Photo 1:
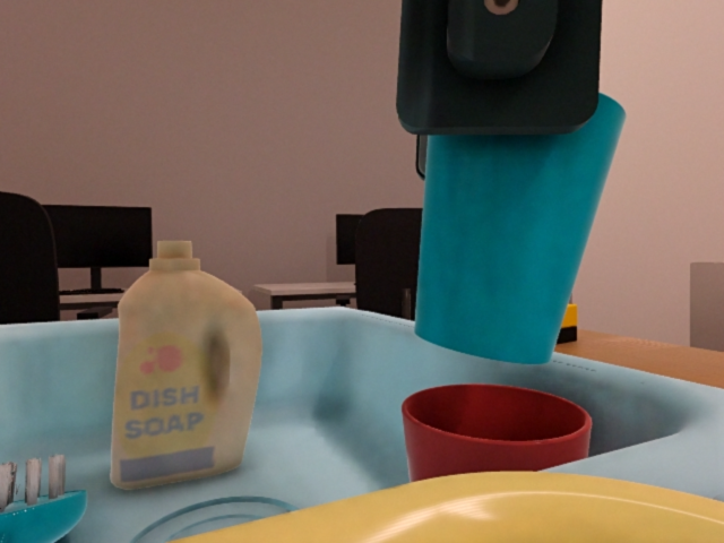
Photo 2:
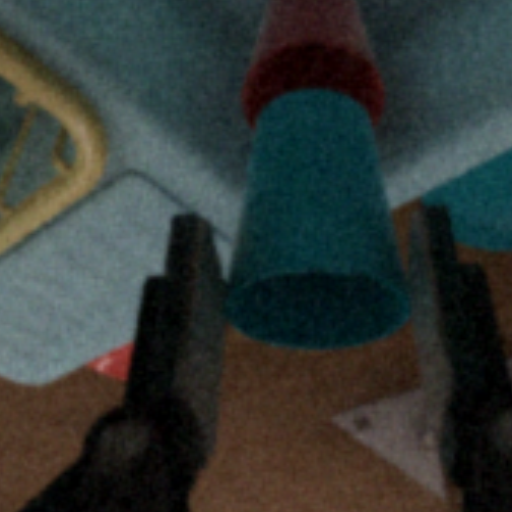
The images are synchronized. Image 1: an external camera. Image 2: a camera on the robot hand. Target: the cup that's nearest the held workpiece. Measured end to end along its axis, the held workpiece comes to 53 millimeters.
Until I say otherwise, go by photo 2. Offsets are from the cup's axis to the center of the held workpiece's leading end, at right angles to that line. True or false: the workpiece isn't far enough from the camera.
True

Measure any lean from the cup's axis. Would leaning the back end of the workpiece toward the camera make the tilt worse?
No

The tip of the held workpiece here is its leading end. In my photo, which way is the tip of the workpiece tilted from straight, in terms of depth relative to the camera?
Toward the camera

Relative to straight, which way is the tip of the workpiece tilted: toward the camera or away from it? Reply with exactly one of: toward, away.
toward
